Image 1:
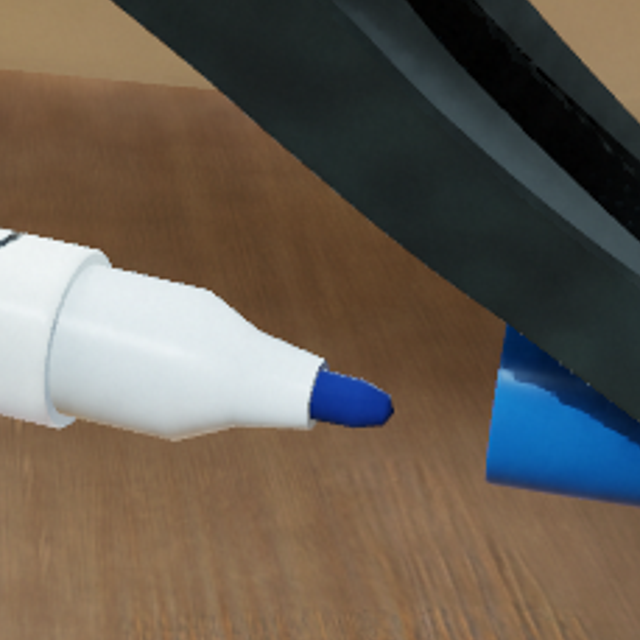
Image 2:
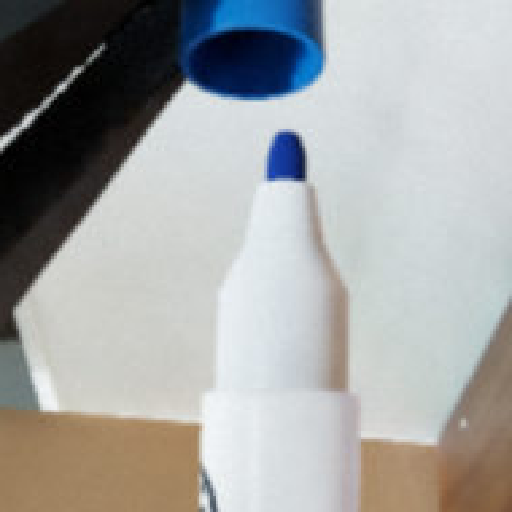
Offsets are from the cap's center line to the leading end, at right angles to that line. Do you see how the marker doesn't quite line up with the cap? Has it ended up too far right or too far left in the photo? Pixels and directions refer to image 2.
It's ended up too far right.

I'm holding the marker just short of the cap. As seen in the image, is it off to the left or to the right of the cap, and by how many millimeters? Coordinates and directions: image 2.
To the right, 3.6 mm

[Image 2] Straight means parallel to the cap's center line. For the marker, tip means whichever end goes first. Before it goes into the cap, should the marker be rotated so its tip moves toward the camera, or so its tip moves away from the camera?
It should be rotated so its tip moves away from the camera.

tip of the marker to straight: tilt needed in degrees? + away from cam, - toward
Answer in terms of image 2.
+7°
